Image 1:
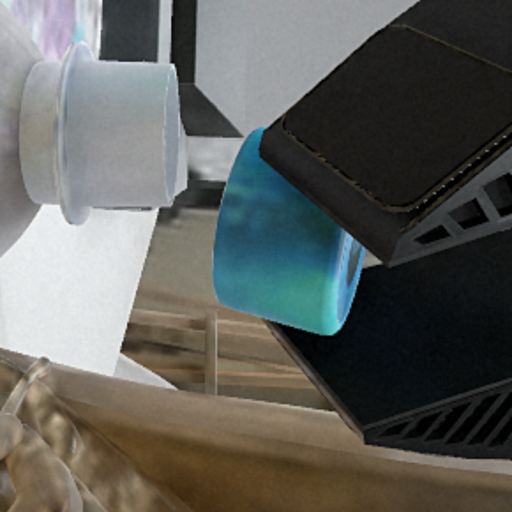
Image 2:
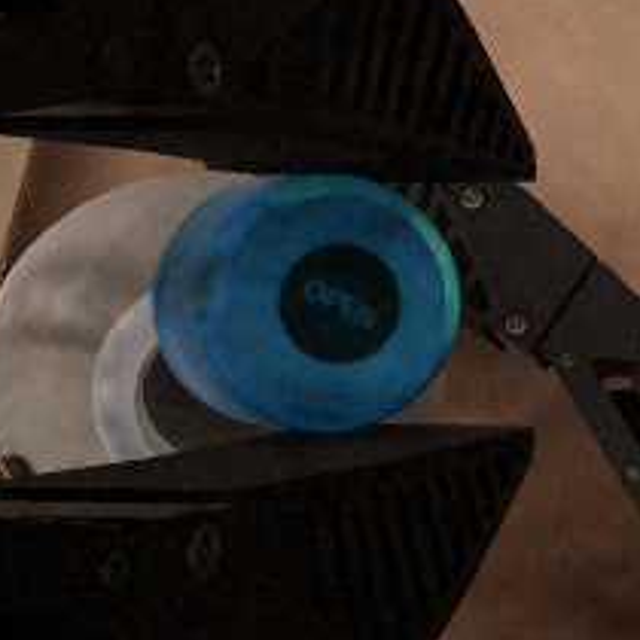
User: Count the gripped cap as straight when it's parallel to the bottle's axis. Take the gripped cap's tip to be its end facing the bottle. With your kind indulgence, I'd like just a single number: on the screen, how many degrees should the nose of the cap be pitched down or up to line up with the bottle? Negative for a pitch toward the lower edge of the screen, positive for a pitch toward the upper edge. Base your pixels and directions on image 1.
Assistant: -9°

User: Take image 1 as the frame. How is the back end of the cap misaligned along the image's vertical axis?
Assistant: Tilted down

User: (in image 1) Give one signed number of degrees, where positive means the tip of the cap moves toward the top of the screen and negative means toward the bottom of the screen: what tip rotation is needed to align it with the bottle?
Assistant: -9

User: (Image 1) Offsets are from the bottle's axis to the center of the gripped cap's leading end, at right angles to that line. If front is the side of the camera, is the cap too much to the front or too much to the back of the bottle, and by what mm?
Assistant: Too much to the back, 3 mm.

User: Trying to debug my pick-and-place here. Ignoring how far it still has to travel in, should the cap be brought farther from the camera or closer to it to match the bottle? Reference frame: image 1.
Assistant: Closer

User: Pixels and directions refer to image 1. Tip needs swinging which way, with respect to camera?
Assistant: Toward the camera.

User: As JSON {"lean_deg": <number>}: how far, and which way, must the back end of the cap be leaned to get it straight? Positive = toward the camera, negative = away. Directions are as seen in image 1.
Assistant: {"lean_deg": -13}

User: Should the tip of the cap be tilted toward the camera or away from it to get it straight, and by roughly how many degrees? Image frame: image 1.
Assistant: Toward the camera, 13°

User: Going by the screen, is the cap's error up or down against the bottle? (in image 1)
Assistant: The error is down on the screen.

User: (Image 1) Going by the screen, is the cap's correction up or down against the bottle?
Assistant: The correction is up on the screen.

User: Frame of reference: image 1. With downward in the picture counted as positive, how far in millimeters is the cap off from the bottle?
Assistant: +13 mm
